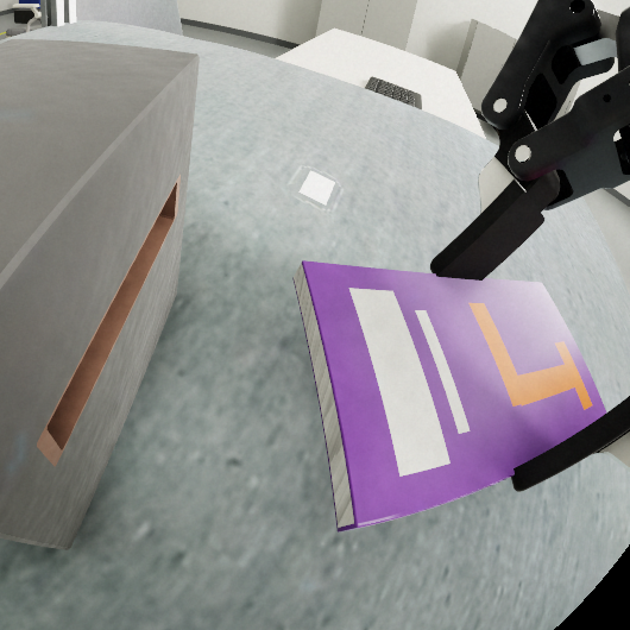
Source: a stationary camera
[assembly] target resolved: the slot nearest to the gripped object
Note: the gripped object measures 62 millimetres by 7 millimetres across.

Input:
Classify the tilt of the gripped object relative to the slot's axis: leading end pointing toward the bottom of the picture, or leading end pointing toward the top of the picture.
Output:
down

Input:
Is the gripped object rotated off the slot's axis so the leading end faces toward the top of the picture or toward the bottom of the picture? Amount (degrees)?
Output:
down, 10°

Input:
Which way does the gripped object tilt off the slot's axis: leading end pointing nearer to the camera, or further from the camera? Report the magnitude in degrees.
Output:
nearer, 14°
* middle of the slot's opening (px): [128, 294]
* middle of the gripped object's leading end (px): [322, 381]
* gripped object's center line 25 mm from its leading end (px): [413, 376]
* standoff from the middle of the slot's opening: 43.4 mm
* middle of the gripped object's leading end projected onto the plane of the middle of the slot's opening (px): [119, 328]
